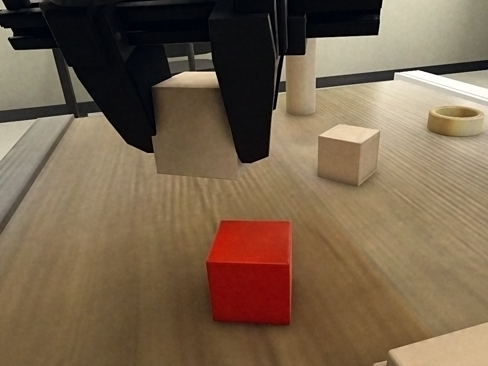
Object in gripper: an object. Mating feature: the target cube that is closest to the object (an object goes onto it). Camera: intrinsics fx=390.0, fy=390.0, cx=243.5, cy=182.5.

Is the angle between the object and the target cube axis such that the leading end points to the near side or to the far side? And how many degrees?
Near side, 1°

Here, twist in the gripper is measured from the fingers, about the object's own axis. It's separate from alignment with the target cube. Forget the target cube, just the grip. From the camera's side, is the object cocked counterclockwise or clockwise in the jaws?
clockwise

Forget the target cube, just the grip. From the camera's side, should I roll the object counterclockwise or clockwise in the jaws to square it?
counterclockwise

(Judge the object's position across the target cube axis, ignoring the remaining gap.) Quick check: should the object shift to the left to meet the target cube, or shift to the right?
It should shift to the right.

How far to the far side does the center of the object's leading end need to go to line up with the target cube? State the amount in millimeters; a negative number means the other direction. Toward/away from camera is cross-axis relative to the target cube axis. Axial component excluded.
-5.7

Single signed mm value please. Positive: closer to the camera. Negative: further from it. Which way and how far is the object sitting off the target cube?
-5.7

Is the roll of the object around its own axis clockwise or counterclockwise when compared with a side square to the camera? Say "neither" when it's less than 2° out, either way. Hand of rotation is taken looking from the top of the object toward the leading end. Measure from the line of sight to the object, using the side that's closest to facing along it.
Clockwise

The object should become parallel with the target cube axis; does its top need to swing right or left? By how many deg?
Left, 1°

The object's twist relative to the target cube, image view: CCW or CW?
CW

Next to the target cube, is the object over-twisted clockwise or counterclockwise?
clockwise

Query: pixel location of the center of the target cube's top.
(251, 239)

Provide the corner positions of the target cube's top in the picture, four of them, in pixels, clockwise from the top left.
(219, 218), (291, 220), (289, 264), (204, 261)

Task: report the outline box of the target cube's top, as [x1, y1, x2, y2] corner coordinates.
[204, 218, 291, 264]

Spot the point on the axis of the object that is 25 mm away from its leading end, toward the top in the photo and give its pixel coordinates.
(206, 89)

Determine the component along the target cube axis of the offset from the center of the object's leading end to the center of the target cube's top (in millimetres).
30.0 mm

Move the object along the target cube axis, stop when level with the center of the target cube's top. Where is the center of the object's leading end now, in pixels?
(219, 233)

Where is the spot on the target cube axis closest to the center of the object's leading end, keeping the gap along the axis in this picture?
(246, 165)
